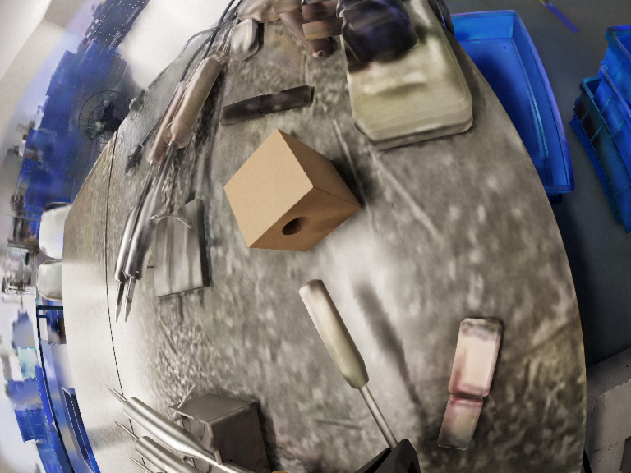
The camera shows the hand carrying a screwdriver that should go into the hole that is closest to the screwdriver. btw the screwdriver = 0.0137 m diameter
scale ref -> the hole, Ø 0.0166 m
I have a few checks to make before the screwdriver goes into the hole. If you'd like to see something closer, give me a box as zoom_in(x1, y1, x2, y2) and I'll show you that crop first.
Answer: zoom_in(200, 170, 380, 350)
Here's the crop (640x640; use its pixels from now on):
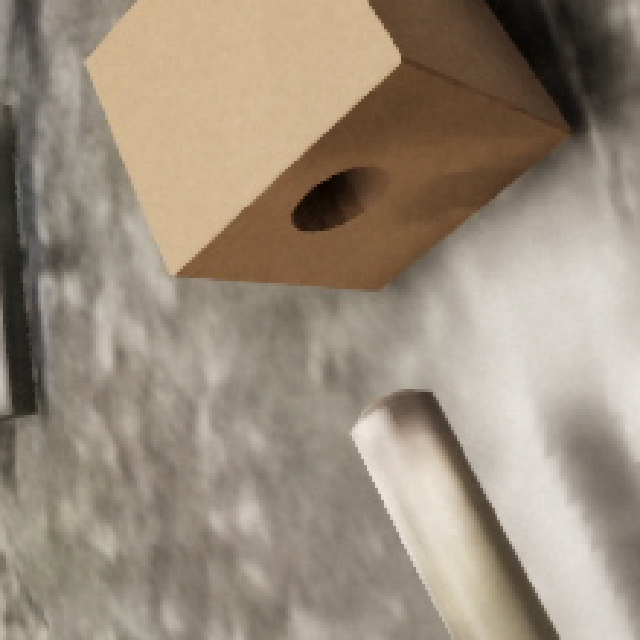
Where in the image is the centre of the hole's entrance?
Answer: (340, 199)
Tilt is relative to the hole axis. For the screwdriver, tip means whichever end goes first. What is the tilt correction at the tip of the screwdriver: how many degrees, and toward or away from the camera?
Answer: 4° away from the camera
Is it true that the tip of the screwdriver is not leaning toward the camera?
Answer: No
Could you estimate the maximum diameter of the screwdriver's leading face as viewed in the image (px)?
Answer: 83 px
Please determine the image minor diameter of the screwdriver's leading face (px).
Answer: 16 px
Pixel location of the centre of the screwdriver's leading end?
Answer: (386, 401)
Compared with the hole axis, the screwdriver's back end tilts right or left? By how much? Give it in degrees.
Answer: left, 1 deg
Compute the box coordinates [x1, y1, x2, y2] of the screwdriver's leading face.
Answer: [349, 381, 423, 419]
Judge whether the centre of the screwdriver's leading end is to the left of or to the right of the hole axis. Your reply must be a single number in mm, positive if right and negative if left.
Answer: -7.9
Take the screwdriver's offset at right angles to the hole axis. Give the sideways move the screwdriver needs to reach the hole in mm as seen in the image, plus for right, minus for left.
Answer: +7.9 mm
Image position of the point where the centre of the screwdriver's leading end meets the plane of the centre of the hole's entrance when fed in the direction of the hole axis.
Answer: (306, 241)
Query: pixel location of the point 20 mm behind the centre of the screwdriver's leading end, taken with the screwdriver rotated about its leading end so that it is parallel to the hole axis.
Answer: (447, 518)
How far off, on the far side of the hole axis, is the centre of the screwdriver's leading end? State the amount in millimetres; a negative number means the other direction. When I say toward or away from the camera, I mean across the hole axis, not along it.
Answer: 7.7
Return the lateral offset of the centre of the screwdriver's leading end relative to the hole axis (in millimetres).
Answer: 11.0 mm
